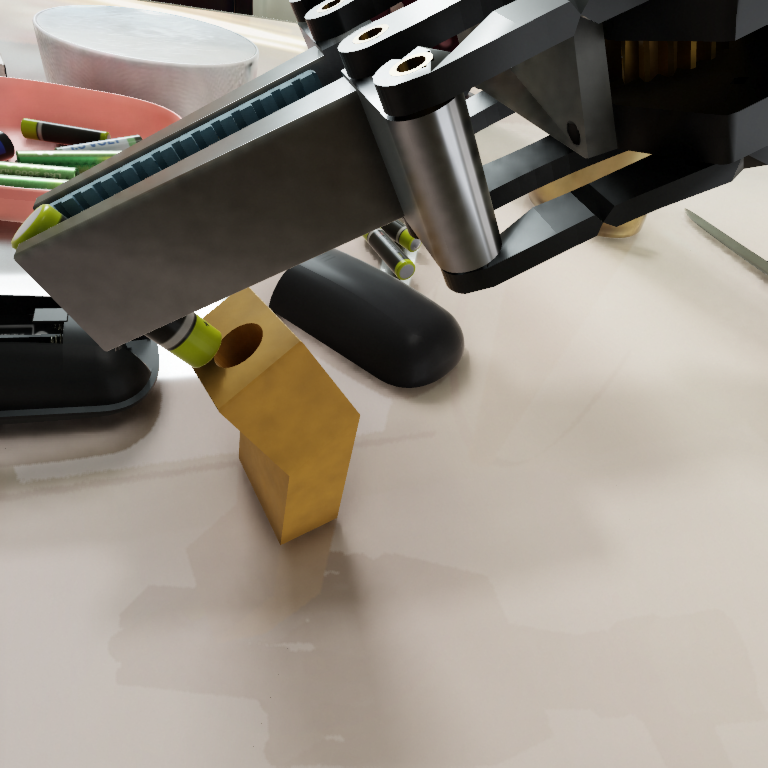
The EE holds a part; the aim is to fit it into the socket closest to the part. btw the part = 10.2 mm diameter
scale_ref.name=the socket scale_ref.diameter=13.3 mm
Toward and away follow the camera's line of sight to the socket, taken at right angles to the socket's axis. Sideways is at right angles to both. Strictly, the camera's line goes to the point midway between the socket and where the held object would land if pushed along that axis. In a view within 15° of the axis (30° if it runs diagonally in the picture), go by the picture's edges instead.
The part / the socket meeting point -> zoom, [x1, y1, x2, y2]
[140, 280, 290, 430]
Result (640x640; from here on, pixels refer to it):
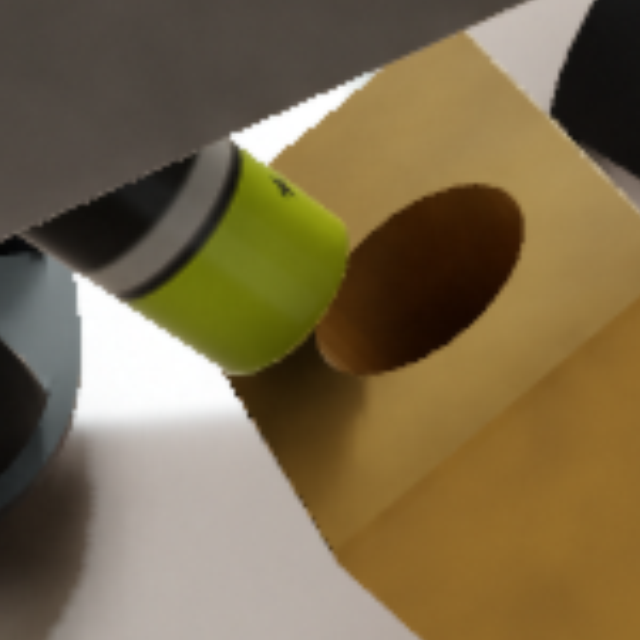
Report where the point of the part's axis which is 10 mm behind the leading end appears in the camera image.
(156, 207)
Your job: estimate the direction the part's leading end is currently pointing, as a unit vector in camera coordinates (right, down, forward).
[0.57, 0.50, 0.65]
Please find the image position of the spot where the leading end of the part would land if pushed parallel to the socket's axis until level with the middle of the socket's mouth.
(314, 321)
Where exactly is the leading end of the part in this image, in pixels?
(303, 310)
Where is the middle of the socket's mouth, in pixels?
(419, 277)
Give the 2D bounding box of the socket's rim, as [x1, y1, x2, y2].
[316, 184, 524, 374]
